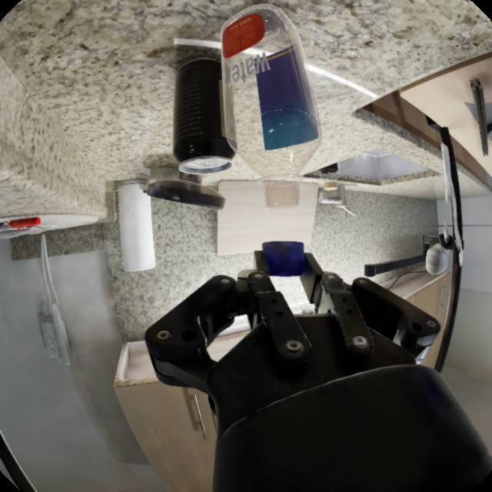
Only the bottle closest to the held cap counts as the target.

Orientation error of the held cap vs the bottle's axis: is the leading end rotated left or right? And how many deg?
Right, 3.5°
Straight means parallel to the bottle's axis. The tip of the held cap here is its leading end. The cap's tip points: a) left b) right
b
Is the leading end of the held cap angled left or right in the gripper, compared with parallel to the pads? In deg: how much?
Left, 0.9°
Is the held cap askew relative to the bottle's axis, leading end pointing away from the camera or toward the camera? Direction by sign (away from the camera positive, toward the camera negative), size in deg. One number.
10.2
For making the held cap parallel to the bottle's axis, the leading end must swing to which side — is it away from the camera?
No
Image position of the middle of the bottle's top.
(283, 207)
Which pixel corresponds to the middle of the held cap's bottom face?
(283, 243)
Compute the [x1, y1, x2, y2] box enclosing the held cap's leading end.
[261, 240, 304, 245]
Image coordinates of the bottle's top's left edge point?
(264, 208)
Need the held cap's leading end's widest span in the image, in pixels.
42 px
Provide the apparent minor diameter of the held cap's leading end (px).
5 px
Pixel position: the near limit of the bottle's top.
(283, 205)
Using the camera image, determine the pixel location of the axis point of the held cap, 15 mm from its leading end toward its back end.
(282, 264)
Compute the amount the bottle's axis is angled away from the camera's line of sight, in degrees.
85.0°
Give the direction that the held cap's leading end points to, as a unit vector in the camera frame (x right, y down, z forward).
[0.01, -1.00, 0.10]
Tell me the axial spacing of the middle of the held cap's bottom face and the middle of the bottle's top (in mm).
25.1 mm
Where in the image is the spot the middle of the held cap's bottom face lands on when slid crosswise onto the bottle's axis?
(285, 244)
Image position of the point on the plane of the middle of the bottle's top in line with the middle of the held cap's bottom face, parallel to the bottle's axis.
(280, 208)
